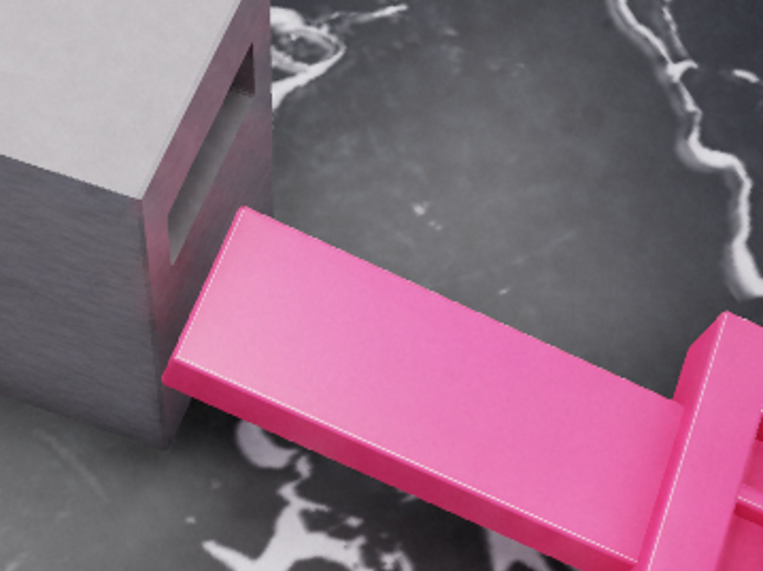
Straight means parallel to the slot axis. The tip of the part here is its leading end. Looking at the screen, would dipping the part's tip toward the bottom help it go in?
Yes
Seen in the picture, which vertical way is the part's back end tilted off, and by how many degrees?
Down, 6°
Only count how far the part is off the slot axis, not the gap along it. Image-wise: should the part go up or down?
Up
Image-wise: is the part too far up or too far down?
Too far down
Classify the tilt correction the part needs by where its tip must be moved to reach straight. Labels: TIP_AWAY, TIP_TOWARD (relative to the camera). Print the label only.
TIP_AWAY
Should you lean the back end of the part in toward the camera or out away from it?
toward
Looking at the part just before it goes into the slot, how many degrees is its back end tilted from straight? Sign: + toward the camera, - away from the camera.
-12°
